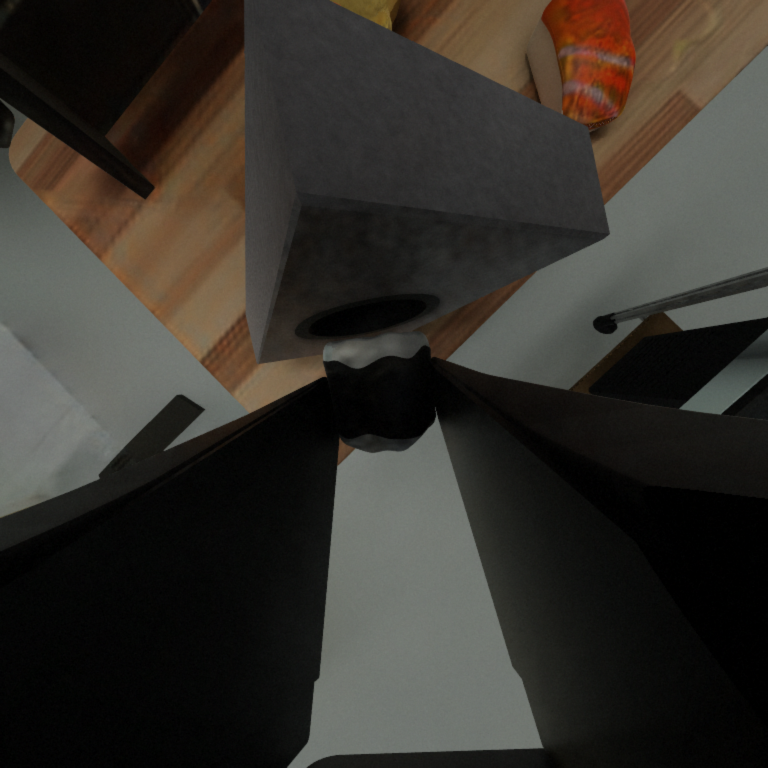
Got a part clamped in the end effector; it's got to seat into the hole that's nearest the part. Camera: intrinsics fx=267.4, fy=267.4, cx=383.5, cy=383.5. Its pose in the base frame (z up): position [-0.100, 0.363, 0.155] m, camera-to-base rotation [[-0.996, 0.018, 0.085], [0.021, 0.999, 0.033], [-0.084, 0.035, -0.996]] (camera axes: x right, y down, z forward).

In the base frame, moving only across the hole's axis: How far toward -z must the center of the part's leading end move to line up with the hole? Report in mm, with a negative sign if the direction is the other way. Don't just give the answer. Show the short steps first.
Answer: Move to the right ≈ -0.6 mm, along [-0.98, -0.19, -0.09]
Move further from the camera ≈ 0.8 mm, along [0.09, 0.02, -1.00]
z: -0.6 × -0.09 + 0.8 × -1.0 = -0.7 mm
Final answer: 0.7
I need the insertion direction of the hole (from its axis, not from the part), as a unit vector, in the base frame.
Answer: [0.20, -0.98, 0.00]
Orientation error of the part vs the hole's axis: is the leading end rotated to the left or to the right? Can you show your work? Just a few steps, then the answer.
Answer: Leading end at [373, 336]
30 mm back along its center line: [386, 427]
If it were straight, that would be at [393, 428]
The difference has a component of 7.0 px to the left
At about 3.08 px/mm, that's 7.0 / 3.08 = 2.3 mm
Its back end leans asin(2.3 / 30) = 4° that way, so its leading end points to the right
Final answer: Right
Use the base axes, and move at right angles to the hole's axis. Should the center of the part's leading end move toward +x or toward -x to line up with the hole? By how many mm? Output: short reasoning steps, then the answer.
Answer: Move to the right ≈ -0.6 mm, along [-0.98, -0.19, -0.09]
Move further from the camera ≈ 0.8 mm, along [0.09, 0.02, -1.00]
x: -0.6 × -0.98 + 0.8 × 0.09 = 0.7 mm
Final answer: +x, 0.7 mm
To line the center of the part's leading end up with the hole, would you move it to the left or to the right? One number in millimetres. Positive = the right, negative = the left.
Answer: -0.6
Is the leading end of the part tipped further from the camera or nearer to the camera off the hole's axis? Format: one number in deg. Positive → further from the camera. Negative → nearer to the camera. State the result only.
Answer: -5
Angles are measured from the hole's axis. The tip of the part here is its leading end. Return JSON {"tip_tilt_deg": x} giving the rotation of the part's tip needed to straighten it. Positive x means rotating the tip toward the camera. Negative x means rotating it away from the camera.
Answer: {"tip_tilt_deg": -5}
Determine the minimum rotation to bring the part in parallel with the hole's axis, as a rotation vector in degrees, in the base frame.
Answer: [5, 1, 5]
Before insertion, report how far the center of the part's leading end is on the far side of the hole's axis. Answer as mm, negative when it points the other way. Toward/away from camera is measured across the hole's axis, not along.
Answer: -0.8
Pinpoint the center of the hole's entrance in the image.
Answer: [368, 320]
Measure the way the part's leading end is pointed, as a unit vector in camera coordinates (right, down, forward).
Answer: [-0.14, -0.98, -0.11]
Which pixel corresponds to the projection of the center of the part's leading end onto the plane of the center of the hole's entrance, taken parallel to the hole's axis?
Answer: [369, 319]
